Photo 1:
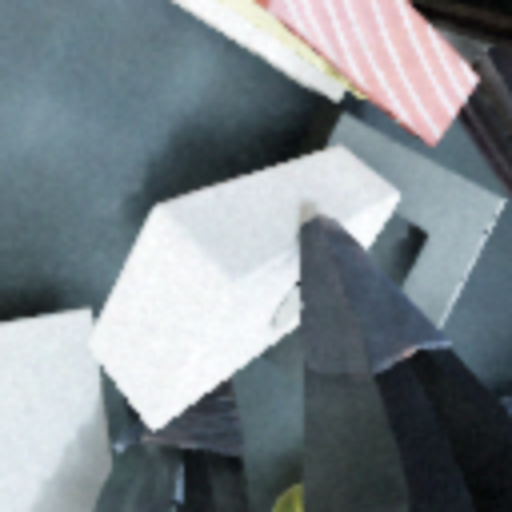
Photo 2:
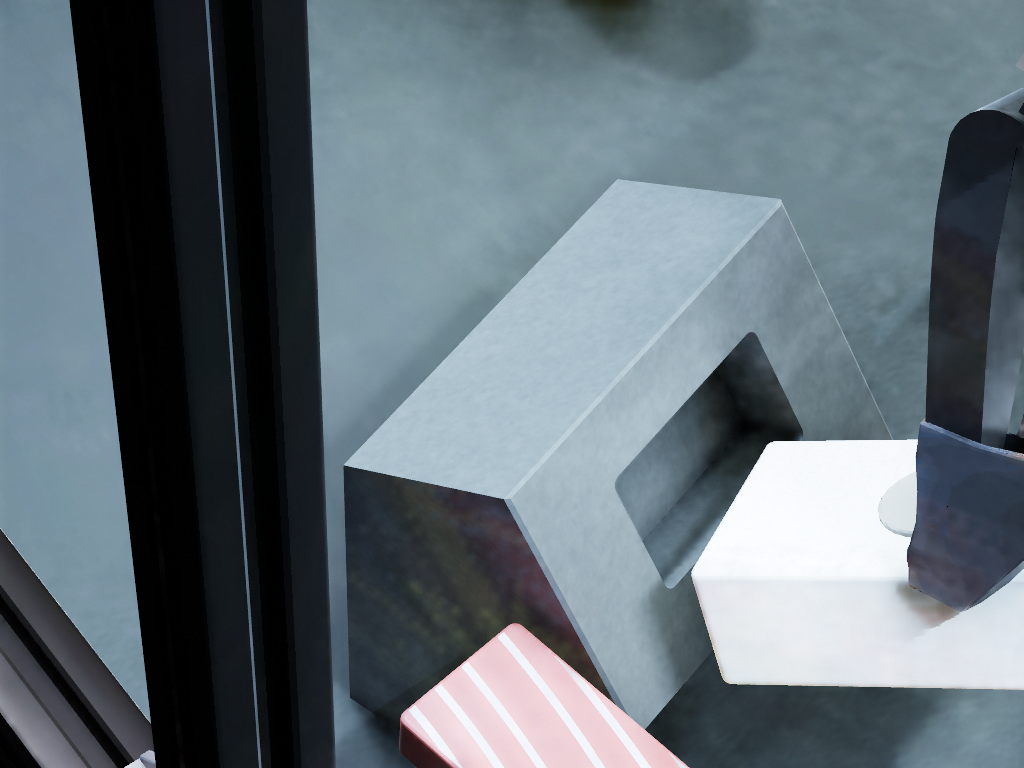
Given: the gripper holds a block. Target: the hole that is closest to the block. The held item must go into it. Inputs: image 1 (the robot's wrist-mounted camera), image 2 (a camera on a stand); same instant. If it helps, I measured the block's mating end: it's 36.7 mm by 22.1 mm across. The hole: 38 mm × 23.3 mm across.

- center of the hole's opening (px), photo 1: (361, 271)
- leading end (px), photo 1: (339, 219)
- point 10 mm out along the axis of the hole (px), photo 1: (353, 274)
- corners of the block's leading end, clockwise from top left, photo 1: (339, 141), (404, 193), (338, 296), (281, 241)
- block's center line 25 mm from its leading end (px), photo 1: (289, 245)
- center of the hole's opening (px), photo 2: (711, 459)
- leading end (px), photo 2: (744, 561)
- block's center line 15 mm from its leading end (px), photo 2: (832, 561)
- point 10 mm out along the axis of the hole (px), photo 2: (757, 468)
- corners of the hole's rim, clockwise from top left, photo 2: (752, 327), (806, 436), (669, 592), (611, 483)
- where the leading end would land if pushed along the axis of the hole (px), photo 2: (696, 550)
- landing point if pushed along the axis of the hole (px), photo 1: (348, 218)
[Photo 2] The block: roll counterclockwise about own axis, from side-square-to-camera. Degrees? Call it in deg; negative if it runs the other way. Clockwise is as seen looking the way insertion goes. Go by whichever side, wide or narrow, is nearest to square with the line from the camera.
35
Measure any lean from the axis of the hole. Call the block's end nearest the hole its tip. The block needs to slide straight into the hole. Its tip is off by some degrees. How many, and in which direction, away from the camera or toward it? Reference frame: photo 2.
17 degrees, toward the camera.
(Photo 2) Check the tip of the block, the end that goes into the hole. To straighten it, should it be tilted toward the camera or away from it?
Away from it
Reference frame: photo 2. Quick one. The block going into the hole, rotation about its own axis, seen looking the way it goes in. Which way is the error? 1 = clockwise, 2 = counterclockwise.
1
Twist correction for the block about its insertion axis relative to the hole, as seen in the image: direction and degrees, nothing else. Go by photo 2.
counterclockwise 8°
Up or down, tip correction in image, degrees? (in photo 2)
Up 11°
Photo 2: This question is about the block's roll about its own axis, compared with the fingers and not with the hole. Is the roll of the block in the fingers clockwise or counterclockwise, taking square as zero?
counterclockwise
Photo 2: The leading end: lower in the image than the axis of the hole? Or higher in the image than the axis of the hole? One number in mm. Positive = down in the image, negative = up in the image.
14.7
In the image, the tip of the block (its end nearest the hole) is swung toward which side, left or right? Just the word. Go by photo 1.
right
